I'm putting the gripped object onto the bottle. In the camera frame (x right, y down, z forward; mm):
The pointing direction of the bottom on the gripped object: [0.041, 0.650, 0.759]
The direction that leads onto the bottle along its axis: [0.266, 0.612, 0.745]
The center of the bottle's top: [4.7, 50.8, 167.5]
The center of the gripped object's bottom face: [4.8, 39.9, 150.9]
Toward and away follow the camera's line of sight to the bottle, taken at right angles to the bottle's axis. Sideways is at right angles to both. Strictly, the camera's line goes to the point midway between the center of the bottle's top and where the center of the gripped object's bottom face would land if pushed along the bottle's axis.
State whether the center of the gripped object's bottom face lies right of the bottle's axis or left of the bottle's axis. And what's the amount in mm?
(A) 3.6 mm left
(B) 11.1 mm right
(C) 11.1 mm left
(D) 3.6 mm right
D
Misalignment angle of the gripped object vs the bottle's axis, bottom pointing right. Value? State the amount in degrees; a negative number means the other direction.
-12
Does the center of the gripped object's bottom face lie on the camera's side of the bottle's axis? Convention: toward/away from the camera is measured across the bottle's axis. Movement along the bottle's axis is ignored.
Yes
